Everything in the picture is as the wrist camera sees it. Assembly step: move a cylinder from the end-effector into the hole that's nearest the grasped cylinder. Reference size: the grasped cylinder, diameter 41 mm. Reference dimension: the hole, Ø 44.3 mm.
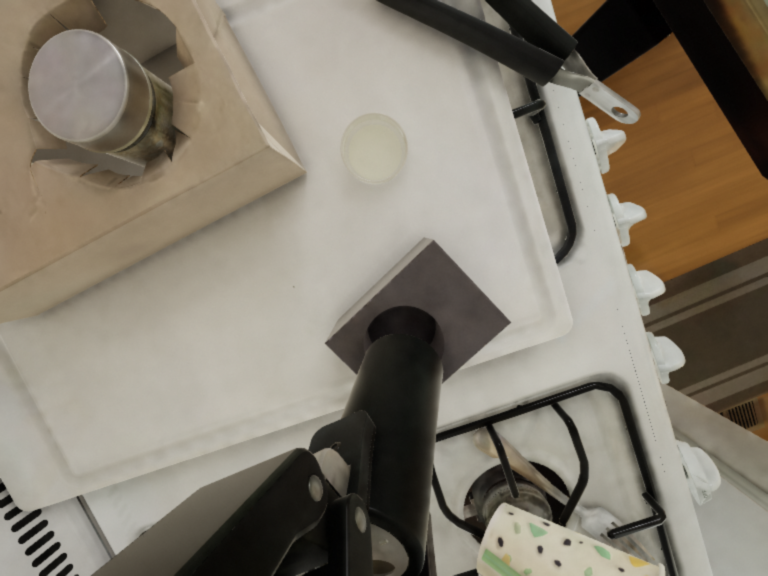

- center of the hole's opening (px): (404, 345)
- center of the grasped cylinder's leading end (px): (402, 367)
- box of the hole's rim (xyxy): [363, 305, 444, 383]
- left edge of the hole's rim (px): (364, 349)
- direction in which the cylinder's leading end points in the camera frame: [0.19, -0.40, 0.90]
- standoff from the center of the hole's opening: 1.5 cm
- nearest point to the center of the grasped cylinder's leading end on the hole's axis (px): (405, 354)
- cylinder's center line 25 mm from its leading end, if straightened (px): (404, 388)
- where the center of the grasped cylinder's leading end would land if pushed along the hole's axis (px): (401, 357)
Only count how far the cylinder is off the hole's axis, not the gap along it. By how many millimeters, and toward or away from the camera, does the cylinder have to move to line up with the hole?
7 mm toward the camera.
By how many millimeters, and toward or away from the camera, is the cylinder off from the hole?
7 mm away from the camera.
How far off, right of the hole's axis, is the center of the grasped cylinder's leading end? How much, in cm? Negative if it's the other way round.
-0.2
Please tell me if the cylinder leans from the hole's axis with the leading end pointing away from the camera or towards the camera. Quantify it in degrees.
14° towards
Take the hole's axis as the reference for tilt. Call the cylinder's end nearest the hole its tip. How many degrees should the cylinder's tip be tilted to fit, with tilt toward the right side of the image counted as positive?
-12°
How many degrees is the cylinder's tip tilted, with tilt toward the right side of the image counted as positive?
12°
